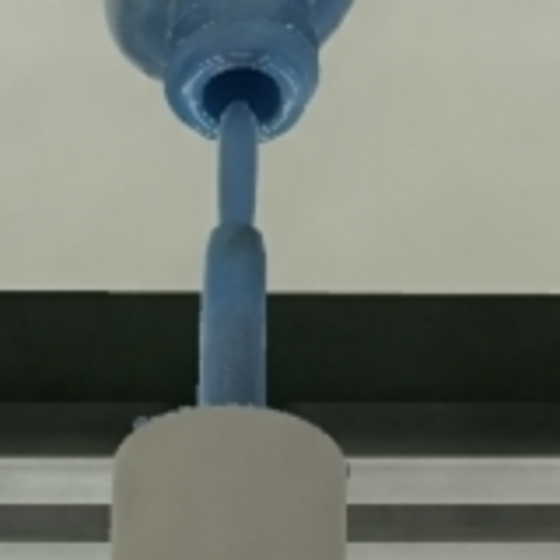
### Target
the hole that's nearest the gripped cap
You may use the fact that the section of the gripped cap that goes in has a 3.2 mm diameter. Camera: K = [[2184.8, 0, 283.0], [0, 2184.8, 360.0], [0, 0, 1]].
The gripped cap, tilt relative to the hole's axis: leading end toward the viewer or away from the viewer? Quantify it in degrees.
toward, 7°
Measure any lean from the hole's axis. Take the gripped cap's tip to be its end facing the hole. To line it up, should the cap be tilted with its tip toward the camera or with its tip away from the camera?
Tilt it 7° with its tip away from the camera.
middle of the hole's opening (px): (241, 99)
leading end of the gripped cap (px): (238, 106)
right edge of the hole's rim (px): (280, 99)
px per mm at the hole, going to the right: 12.4
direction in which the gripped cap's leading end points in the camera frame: [0.01, -0.82, 0.57]
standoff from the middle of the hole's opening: 1 mm
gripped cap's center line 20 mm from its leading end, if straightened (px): (238, 287)
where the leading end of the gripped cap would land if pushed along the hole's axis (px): (238, 97)
